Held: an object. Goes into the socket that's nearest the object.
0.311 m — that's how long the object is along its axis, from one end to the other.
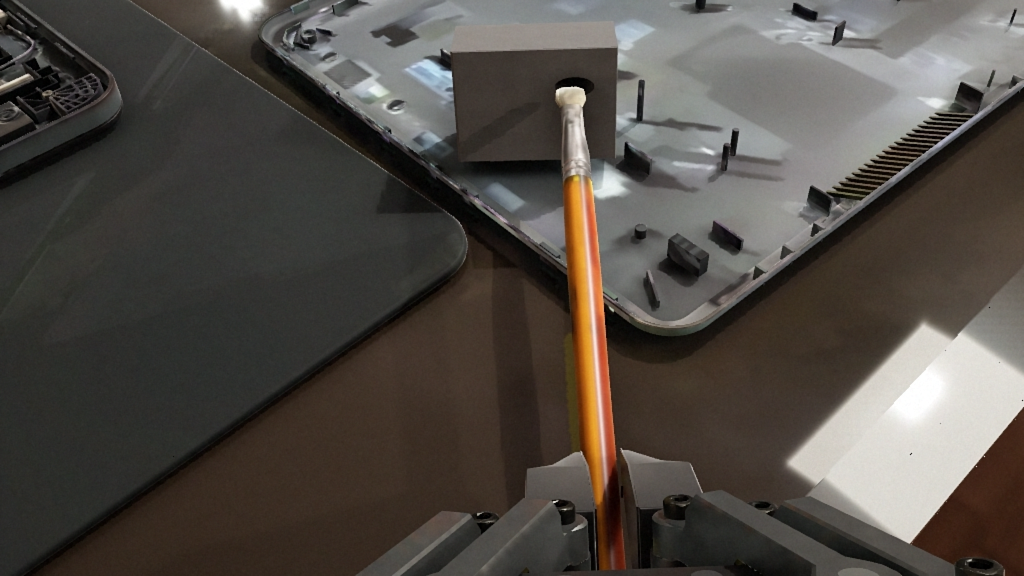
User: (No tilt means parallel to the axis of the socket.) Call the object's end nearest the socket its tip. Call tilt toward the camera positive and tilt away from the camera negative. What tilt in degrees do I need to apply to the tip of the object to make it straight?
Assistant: -18°

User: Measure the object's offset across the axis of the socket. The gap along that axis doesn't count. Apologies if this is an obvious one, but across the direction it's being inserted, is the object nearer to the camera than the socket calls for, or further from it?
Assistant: nearer

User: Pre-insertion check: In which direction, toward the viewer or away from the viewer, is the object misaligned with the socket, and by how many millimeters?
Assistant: Toward the viewer, 2 mm

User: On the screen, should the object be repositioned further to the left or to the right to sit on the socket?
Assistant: It should be repositioned further to the right.

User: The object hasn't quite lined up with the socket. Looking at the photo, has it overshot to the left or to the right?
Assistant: It has overshot to the left.

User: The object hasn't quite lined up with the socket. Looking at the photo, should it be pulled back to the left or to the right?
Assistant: It should be pulled back to the right.
